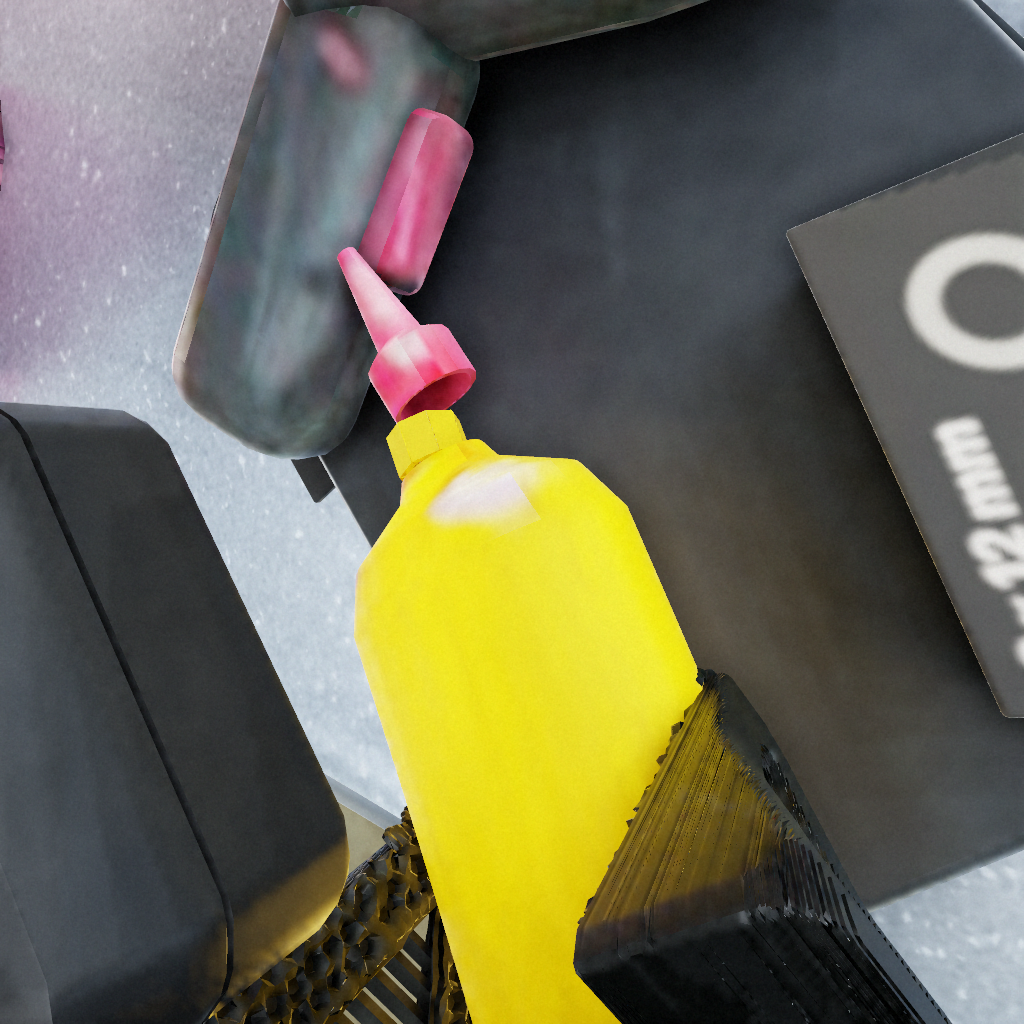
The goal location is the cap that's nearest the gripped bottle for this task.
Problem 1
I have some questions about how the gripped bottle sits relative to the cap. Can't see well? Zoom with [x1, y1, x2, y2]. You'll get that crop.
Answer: [230, 320, 550, 640]
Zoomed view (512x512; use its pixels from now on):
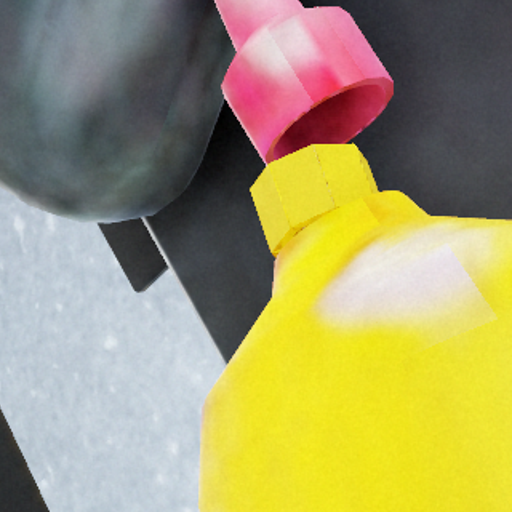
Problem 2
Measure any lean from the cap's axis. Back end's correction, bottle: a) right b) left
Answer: a
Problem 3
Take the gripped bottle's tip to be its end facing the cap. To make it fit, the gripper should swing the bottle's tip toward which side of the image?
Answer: Left
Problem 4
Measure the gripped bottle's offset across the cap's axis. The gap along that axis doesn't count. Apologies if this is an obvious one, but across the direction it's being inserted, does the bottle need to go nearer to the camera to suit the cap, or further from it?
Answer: further
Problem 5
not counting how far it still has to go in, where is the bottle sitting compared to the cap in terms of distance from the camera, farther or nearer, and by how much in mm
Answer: nearer, 3 mm
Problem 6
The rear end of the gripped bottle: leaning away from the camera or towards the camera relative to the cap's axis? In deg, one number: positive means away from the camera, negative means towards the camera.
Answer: -10.1
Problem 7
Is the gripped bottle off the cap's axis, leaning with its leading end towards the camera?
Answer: No
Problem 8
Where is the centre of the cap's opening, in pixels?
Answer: (329, 123)
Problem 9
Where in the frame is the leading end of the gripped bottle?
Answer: (309, 175)
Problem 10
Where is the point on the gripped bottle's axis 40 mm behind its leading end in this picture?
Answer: (414, 468)
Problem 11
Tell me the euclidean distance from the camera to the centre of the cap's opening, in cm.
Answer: 16.6 cm
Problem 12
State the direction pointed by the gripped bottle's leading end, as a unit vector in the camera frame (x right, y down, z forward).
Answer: [-0.34, -0.88, 0.33]
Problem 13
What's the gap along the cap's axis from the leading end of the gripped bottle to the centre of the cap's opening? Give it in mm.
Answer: 5 mm
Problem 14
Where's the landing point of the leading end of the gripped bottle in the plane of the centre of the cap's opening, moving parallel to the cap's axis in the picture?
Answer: (288, 140)
